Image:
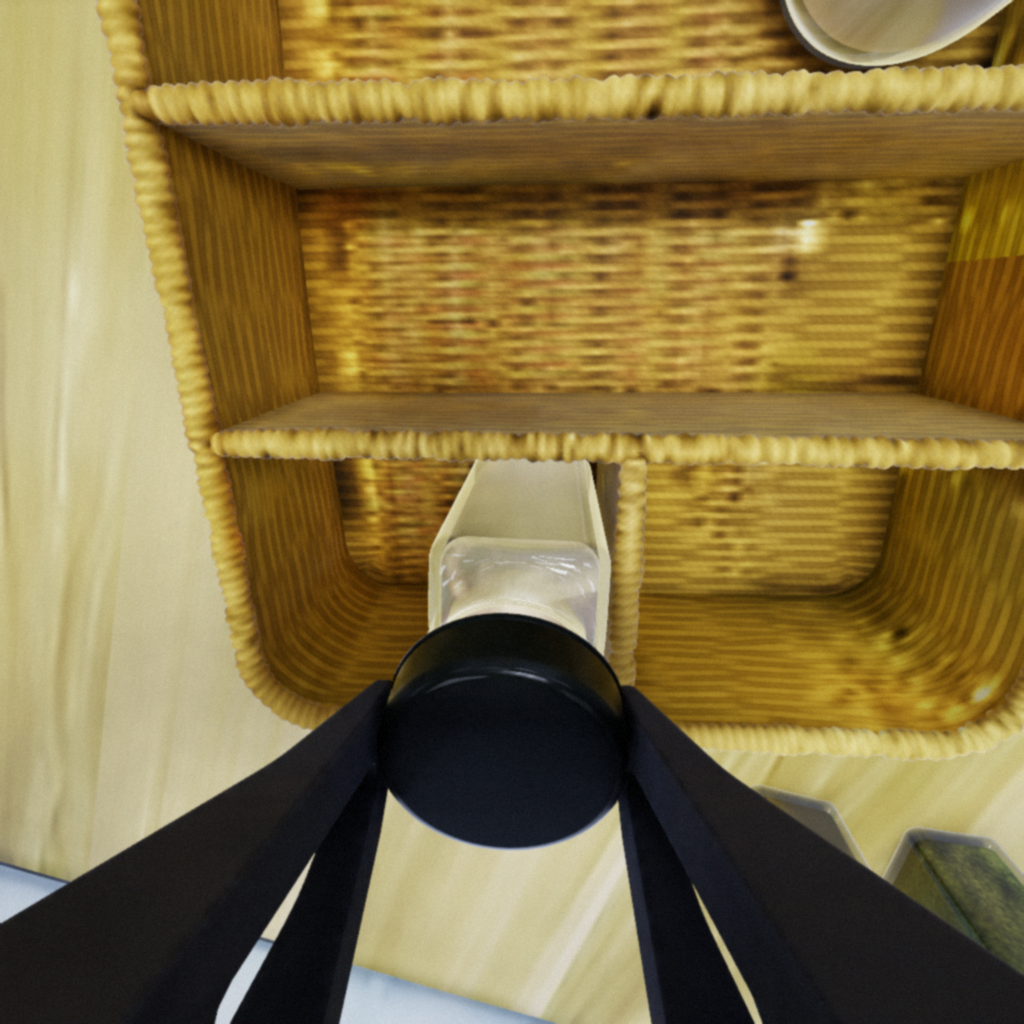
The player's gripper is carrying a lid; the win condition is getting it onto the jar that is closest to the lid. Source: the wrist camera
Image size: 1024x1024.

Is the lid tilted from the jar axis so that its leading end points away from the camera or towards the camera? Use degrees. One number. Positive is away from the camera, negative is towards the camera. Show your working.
Leading end at [506, 709]
10 mm back along its center line: [502, 752]
If it were straight, that would be at [502, 748]
The difference has a component of 3.4 px away from the camera
At about 4.66 px/mm, that's 3.4 / 4.66 = 0.7 mm
Its back end leans asin(0.7 / 10) = 4° that way, so its leading end points towards the camera
So: -4

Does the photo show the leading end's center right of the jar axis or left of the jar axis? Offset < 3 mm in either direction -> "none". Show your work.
Leading end at [506, 709], jar at [511, 677]
Gap along the axis ≈ 9.6 mm
Pushed straight on, it lands at [510, 678]
Its miss has a component of 0.9 px left
Scale that way ≈ 4.95 px/mm
Offset = 0.9 / 4.95 = 0.2 mm
So: none

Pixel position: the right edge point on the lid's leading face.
[623, 723]

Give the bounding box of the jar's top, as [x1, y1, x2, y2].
[419, 595, 603, 750]
